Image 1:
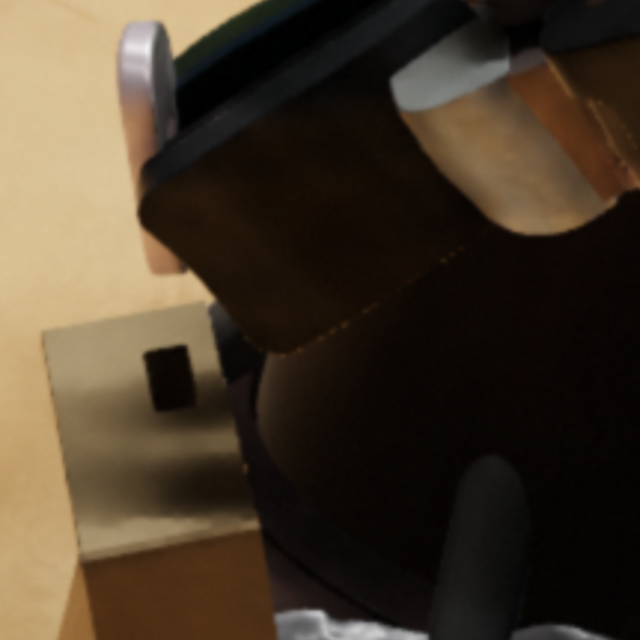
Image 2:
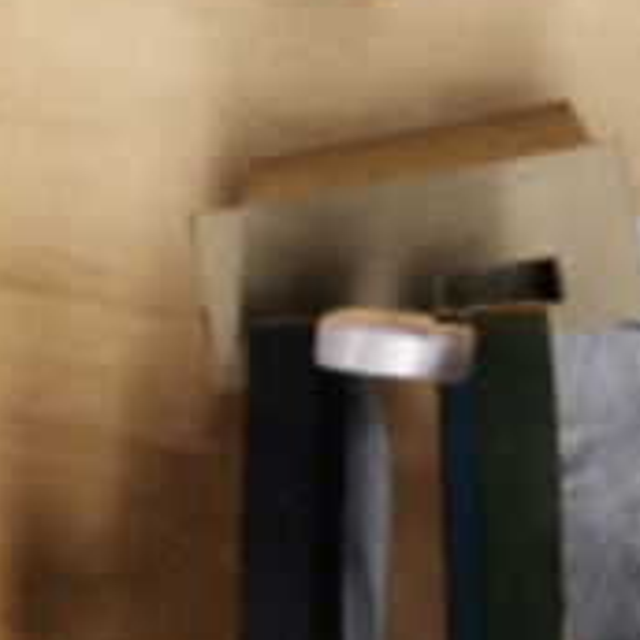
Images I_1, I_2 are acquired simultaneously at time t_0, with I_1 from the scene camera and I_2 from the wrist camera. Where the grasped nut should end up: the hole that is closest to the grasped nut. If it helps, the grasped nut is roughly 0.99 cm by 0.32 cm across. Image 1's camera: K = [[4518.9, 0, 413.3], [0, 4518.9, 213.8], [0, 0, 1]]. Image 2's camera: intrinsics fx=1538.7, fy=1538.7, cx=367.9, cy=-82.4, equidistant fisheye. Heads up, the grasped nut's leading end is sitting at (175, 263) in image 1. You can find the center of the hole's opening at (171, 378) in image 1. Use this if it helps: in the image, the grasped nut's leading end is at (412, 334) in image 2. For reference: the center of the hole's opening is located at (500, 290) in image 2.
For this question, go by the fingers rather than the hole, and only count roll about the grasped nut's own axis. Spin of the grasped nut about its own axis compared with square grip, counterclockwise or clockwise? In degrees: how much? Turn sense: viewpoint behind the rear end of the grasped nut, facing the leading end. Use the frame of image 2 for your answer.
Clockwise, 10°
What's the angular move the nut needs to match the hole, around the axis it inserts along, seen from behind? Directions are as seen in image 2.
16 degrees counterclockwise
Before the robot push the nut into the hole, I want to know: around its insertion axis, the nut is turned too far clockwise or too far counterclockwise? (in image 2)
Too far clockwise
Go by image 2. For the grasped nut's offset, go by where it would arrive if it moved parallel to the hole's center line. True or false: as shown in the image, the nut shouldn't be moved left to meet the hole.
True
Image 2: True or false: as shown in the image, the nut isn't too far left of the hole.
False
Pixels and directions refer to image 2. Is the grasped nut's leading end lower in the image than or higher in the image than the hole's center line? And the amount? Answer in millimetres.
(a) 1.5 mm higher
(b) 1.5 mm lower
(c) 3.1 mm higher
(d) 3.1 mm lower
d
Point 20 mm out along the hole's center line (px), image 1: (139, 195)
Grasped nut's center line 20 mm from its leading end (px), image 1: (144, 71)
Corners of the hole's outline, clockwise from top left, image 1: (141, 351), (186, 343), (200, 404), (155, 413)
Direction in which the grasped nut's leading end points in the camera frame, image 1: [0.11, 0.85, 0.51]
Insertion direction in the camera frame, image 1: [0.12, 0.85, 0.51]
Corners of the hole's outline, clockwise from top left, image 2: (433, 277), (557, 254), (566, 303), (442, 325)
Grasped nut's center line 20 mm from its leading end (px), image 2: (393, 347)
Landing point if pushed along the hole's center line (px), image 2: (423, 327)
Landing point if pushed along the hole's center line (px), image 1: (201, 414)
